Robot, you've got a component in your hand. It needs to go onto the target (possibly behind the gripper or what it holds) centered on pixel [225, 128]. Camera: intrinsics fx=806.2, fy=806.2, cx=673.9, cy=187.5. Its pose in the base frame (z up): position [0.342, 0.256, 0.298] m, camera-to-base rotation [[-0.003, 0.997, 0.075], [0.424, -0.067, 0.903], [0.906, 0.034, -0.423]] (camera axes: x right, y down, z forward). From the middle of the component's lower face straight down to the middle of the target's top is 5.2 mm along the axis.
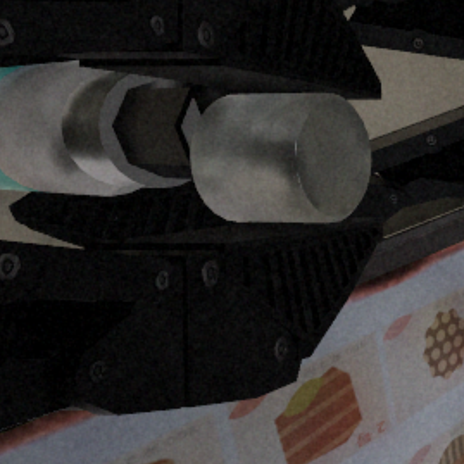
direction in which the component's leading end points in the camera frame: [-0.98, -0.01, 0.22]
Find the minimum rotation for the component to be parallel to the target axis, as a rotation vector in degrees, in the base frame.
[13, 1, 0]
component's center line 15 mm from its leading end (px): [296, 158]
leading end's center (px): [241, 158]
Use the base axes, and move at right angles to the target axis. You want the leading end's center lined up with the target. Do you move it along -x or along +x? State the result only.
-x
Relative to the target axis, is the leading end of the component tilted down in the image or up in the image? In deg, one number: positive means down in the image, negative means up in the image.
1.0
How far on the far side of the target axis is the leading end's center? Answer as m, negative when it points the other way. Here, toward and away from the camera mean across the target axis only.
0.0001
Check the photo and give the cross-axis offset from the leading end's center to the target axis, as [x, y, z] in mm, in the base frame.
[-7.1, 0.1, 0.0]
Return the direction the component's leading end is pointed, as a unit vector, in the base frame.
[0.01, -0.22, -0.98]
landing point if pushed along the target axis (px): [226, 157]
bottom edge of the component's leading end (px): [242, 221]
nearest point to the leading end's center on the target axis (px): [240, 128]
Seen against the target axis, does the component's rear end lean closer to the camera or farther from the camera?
farther
